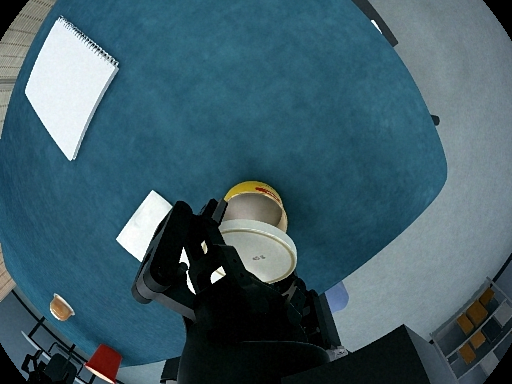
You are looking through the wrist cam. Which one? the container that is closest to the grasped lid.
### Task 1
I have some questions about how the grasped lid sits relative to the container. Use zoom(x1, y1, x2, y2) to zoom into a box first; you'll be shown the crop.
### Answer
zoom(170, 150, 320, 300)
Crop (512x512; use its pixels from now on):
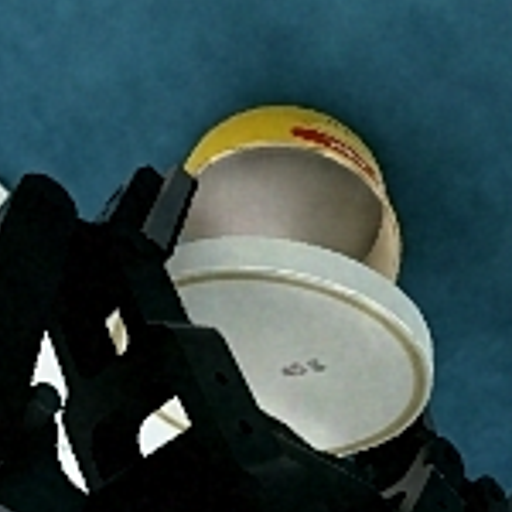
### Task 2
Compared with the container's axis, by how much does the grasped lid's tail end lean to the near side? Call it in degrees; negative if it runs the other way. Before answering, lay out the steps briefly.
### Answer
If it were straight, the grasped lid would be seen about 36° from end-on
It's seen about 54° from end-on
Its tail end leans 54 - 36 = 18° to the far side, so its leading end points to the near side
So: -18
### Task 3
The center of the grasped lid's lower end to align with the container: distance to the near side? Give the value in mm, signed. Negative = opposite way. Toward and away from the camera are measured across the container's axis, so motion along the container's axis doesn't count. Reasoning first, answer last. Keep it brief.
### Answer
Leading end at (270, 351), container at (277, 257)
Gap along the axis ≈ 44.6 mm
Pushed straight on, it lands at (277, 261)
Its miss has a component of 4.2 px to the far side
Scale that way ≈ 3.01 px/mm
Offset = 4.2 / 3.01 = 1.4 mm
So: 1.4
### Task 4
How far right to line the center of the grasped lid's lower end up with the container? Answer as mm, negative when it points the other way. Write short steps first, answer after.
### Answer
Leading end at (270, 351), container at (277, 257)
Gap along the axis ≈ 44.6 mm
Pushed straight on, it lands at (277, 261)
Its miss has a component of 0.4 px left
Scale that way ≈ 3.44 px/mm
Offset = 0.4 / 3.44 = 0.1 mm
So: 0.1
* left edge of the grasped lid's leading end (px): (116, 326)
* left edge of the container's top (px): (154, 246)
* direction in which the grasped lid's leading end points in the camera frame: [0.11, -0.58, 0.80]
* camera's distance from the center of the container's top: 20.4 cm
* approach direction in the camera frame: [0.02, -0.33, 0.95]
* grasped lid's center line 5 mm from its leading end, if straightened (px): (269, 363)
